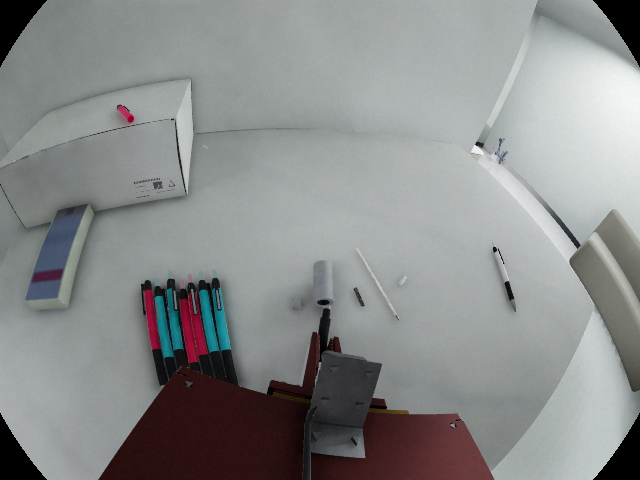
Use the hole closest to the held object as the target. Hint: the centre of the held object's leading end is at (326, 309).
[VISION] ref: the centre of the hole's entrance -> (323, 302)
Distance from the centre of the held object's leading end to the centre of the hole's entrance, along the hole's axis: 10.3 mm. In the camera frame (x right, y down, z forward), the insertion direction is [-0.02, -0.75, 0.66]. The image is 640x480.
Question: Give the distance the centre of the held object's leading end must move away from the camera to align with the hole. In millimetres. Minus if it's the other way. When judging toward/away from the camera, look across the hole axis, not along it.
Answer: 5
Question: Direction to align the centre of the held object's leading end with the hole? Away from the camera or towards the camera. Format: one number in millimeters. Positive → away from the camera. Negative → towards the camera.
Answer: 5
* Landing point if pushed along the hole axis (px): (326, 299)
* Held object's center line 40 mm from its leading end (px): (320, 352)
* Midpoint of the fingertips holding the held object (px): (322, 345)
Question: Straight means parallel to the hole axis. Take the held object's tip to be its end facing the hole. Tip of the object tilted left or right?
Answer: Right
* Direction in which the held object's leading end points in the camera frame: [0.14, -0.78, 0.61]
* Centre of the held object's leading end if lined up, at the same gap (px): (323, 312)
